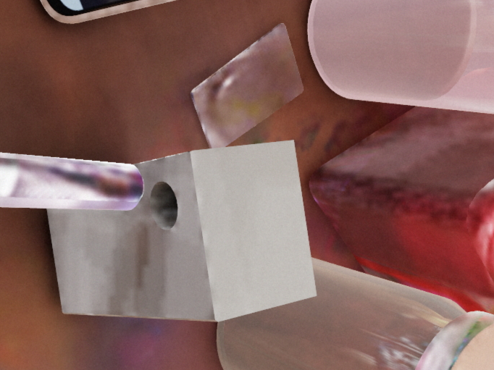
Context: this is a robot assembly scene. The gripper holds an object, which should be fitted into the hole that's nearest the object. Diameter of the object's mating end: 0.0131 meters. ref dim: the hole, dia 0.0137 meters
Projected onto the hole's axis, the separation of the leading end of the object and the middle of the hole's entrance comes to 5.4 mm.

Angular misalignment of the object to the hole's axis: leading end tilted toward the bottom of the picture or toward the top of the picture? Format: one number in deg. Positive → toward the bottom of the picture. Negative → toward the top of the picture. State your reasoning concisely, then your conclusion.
Leading end at (135, 187)
30 mm back along its center line: (41, 182)
If it were straight, that would be at (38, 200)
The difference has a component of 17.5 px toward the top of the picture
At about 3.86 px/mm, that's 17.5 / 3.86 = 4.5 mm
Its tail end leans asin(4.5 / 30) = 9° that way, so its leading end points toward the bottom of the picture
Final answer: 9
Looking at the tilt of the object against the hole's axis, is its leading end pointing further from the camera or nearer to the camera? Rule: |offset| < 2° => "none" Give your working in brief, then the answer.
If it were straight, the object would be seen about 58° from end-on
It's seen about 54° from end-on
Its tail end leans 58 - 54 = 4° nearer to the camera, so its leading end points further from the camera
Final answer: further
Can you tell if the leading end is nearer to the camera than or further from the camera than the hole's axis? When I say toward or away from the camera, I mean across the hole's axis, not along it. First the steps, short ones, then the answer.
Leading end at (135, 187), hole at (163, 205)
Gap along the axis ≈ 5.4 mm
Pushed straight in, it lands at (151, 185)
Its miss has a component of 8.7 px further from the camera
Scale that way ≈ 1.93 px/mm
Offset = 8.7 / 1.93 = 4.5 mm
Final answer: further
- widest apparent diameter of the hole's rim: 49 px
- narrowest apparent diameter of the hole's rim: 27 px
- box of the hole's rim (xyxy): [150, 181, 177, 229]
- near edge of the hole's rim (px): (177, 204)
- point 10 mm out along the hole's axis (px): (133, 210)
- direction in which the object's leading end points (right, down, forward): [0.76, 0.03, 0.65]
